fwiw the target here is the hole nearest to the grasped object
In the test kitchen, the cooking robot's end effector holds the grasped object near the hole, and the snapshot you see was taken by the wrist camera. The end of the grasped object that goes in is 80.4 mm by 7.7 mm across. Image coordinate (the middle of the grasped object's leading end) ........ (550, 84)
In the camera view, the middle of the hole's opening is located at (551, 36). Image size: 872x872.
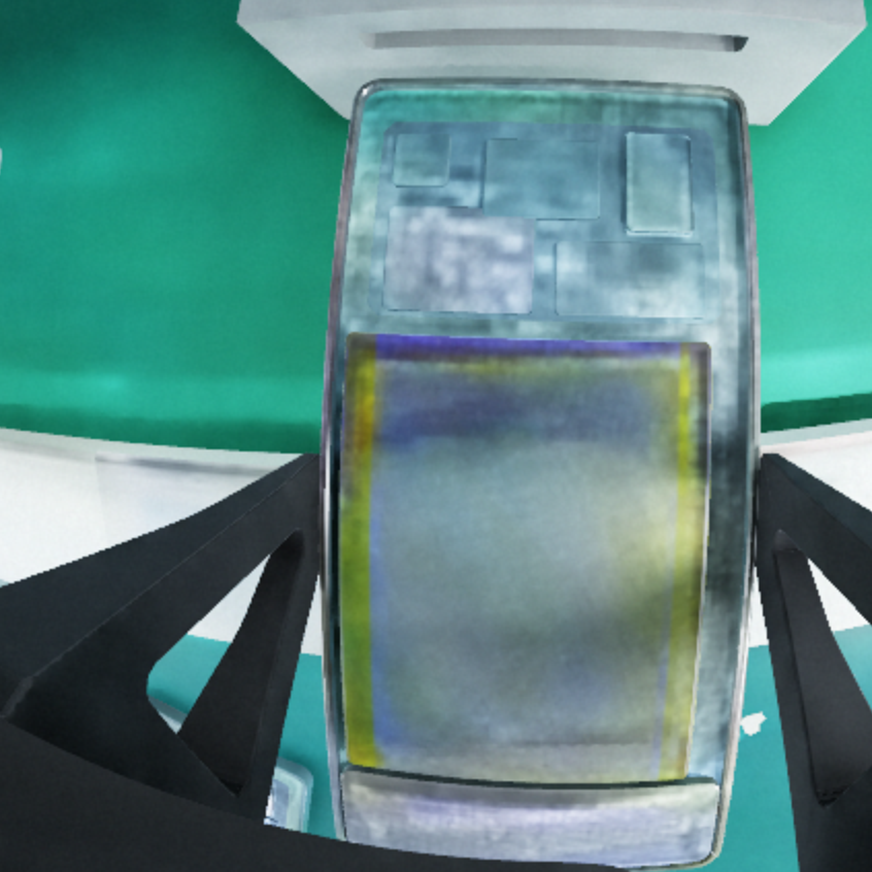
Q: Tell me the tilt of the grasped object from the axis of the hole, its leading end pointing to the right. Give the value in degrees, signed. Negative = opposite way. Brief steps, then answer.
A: Leading end at (550, 84)
50 mm back along its center line: (543, 330)
If it were straight, that would be at (544, 332)
The difference has a component of 1.4 px to the left
At about 5.32 px/mm, that's 1.4 / 5.32 = 0.3 mm
Its tail end leans asin(0.3 / 50) = 0° that way
Final answer: 0

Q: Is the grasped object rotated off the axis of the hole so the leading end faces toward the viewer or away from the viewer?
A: Away

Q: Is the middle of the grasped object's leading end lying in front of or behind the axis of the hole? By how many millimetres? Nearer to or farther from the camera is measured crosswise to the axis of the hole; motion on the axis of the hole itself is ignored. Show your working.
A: Leading end at (550, 84), hole at (551, 36)
Gap along the axis ≈ 9.9 mm
Pushed straight in, it lands at (551, 41)
Its miss has a component of 4.5 px away from the viewer
Scale that way ≈ 1.99 px/mm
Offset = 4.5 / 1.99 = 2.3 mm
Final answer: 2.3 mm behind

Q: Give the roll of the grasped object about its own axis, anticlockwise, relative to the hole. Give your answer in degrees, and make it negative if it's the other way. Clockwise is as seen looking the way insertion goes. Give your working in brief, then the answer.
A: Across its leading end, its midline runs from (369, 85) to (732, 94)
Matched to the hole, that would run from (370, 87) to (734, 91)
So it's rolled about 2° clockwise
Final answer: -2
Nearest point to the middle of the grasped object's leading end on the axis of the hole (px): (550, 80)
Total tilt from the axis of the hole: 8°
